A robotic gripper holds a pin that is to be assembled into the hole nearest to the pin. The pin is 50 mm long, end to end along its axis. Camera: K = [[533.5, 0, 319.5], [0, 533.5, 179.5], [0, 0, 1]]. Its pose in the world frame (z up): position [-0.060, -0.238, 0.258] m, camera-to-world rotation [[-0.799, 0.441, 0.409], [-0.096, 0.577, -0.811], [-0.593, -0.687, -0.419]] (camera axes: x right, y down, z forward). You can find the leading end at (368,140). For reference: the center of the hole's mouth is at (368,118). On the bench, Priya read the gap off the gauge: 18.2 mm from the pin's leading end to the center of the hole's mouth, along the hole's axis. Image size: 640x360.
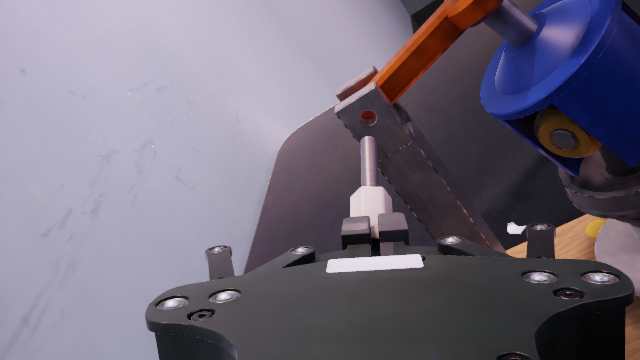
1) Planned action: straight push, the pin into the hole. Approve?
Not yet. Tilt the pin's tail end 14° toward the camera, pivoting on its leading end. Then push it straight in.
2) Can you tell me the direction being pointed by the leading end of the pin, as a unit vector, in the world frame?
[-0.08, -0.97, 0.21]
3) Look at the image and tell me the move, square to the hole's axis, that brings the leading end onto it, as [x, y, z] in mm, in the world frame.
[0.0, 0.0, -0.2]
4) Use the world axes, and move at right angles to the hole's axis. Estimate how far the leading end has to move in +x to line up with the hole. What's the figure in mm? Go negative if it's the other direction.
0
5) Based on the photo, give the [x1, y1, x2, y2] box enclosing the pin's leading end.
[360, 134, 376, 145]
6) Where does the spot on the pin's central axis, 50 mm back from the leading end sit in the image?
(372,251)
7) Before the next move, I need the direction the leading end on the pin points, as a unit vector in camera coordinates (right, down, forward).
[0.04, -0.74, 0.67]
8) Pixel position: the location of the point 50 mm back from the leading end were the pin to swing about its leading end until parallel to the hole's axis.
(370,223)
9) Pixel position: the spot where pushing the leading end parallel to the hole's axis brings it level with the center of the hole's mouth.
(367,117)
